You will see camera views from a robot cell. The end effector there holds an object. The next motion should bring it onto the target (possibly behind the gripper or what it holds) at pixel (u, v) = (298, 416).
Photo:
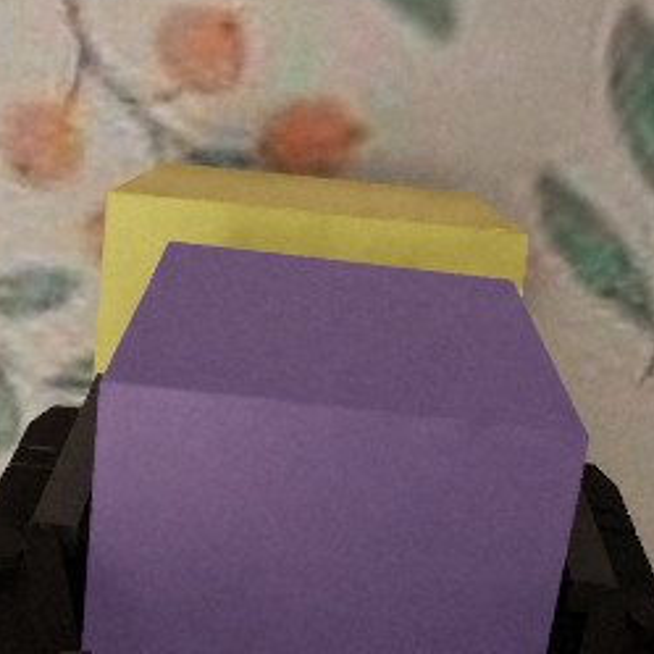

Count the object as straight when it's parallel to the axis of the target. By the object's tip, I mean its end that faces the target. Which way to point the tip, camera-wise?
Away from the camera.

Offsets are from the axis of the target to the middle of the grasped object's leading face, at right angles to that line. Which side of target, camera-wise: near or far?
Near.

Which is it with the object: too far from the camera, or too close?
Too close to the camera, 5.8 mm.
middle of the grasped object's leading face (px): (321, 418)
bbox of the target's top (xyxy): [74, 188, 532, 632]
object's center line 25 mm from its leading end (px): (319, 503)
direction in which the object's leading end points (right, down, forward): [0.02, -0.28, 0.96]
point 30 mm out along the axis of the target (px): (296, 478)
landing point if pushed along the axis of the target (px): (319, 382)
